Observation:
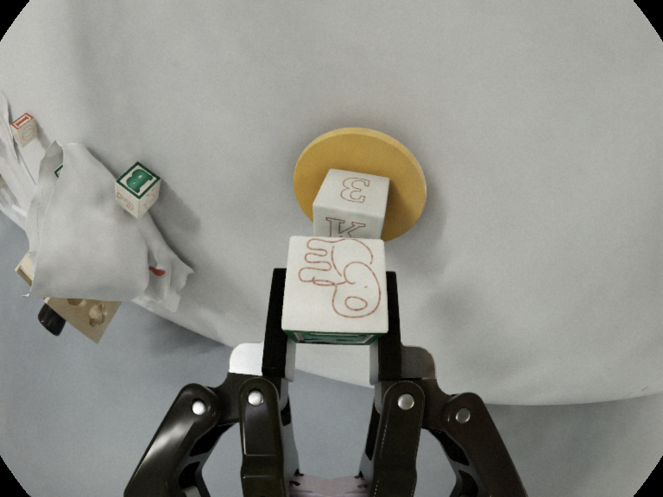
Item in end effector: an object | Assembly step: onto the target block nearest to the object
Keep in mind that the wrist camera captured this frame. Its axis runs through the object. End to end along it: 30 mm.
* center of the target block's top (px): [345, 236]
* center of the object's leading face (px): [335, 256]
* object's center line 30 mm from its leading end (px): [333, 338]
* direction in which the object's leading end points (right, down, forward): [0.03, -0.89, 0.46]
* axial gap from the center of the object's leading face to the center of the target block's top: 20.5 mm
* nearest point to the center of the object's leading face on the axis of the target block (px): [335, 272]
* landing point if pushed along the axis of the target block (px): [346, 219]
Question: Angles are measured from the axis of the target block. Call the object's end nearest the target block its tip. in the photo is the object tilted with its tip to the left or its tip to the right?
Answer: left
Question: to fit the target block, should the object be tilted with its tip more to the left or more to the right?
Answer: right
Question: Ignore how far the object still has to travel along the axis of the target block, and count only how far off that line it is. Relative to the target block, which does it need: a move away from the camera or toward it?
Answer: away
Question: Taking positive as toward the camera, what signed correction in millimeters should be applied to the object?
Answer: -9.7 mm
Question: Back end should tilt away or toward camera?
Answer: toward
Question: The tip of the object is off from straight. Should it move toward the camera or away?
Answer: away
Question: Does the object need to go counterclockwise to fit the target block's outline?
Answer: Yes
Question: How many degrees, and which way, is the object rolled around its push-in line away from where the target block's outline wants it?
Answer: 3° clockwise.
